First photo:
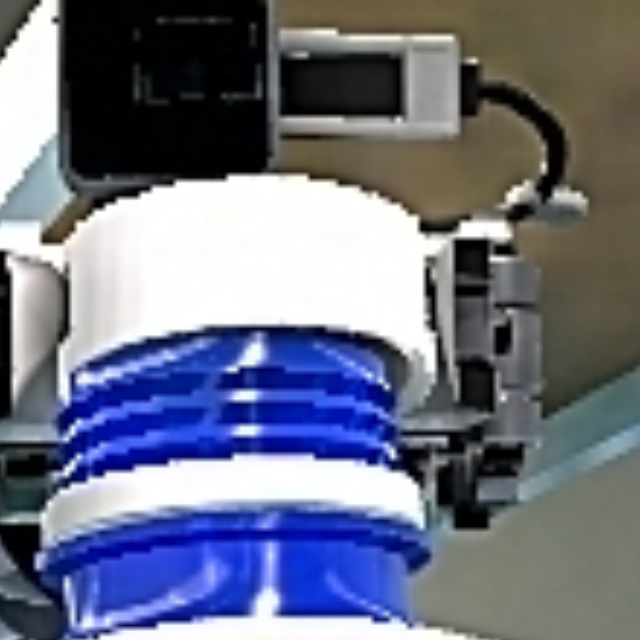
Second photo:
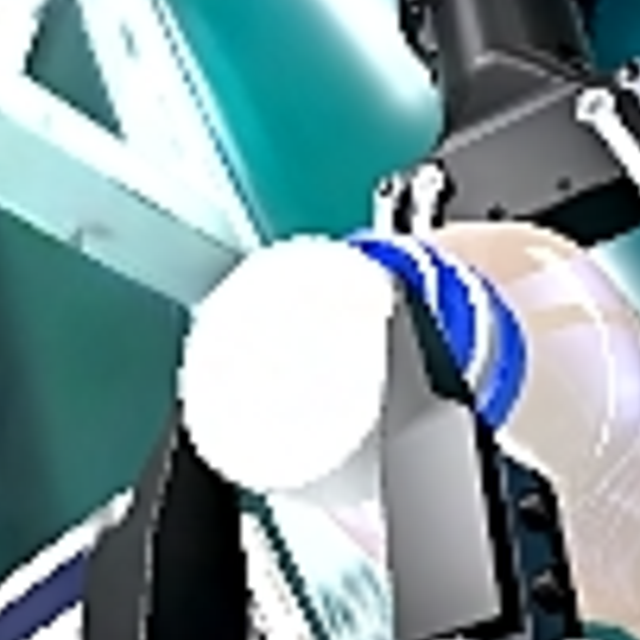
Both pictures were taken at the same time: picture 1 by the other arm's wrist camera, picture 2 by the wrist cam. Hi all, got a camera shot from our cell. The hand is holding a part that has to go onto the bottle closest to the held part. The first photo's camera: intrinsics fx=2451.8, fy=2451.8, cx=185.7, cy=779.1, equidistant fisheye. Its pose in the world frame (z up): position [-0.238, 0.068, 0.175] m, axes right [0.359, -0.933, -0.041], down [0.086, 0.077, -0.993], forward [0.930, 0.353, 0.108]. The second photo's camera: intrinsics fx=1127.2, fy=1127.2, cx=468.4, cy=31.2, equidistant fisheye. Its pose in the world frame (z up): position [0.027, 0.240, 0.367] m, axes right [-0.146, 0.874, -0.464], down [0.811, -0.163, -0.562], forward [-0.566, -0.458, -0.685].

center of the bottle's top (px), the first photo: [225, 378]
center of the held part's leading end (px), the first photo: [248, 391]
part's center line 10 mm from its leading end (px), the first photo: [243, 296]
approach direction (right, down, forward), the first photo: [0.04, 0.99, -0.11]
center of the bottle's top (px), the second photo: [352, 317]
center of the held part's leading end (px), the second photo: [340, 388]
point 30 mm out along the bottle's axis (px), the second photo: [231, 230]
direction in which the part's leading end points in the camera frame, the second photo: [0.45, 0.51, 0.73]
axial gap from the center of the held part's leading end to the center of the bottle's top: 2 mm
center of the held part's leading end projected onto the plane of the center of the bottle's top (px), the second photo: [348, 392]
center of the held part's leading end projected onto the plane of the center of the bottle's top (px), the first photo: [249, 410]
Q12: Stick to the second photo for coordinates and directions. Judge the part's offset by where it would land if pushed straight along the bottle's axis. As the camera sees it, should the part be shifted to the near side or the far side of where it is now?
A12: the far side
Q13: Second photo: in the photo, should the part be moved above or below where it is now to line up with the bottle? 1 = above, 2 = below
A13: 1
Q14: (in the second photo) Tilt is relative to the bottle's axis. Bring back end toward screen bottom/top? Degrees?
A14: Toward screen top, 3°
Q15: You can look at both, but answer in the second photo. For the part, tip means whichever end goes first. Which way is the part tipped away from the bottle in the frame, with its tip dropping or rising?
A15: rising
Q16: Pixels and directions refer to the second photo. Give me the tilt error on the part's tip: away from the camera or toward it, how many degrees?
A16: Away from the camera, 3°
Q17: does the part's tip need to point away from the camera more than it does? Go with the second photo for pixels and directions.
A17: no
